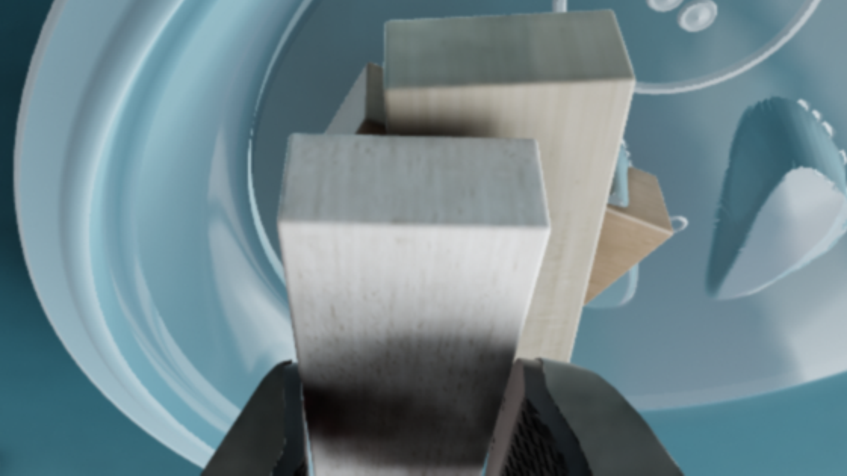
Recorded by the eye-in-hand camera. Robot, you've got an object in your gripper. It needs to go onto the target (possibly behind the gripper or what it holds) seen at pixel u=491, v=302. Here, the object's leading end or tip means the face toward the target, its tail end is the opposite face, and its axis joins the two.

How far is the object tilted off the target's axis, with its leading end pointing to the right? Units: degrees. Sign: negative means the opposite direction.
1

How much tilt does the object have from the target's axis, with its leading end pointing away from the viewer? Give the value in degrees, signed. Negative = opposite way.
-1

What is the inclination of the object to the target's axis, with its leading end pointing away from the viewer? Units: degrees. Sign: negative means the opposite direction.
-1

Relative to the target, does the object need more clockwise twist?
No.

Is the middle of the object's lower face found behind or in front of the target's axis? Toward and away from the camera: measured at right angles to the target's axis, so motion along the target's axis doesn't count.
Behind

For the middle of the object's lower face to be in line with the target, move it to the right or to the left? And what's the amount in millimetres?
15 mm right

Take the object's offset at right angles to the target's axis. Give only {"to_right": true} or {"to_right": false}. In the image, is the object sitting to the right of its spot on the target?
{"to_right": false}
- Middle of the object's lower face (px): [401, 331]
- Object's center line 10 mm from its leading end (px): [401, 387]
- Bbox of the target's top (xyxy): [380, 79, 639, 427]
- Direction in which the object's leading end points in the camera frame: [0.03, -0.76, 0.65]
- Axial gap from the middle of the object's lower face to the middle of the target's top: 3 mm
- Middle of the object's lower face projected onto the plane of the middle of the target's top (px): [401, 316]
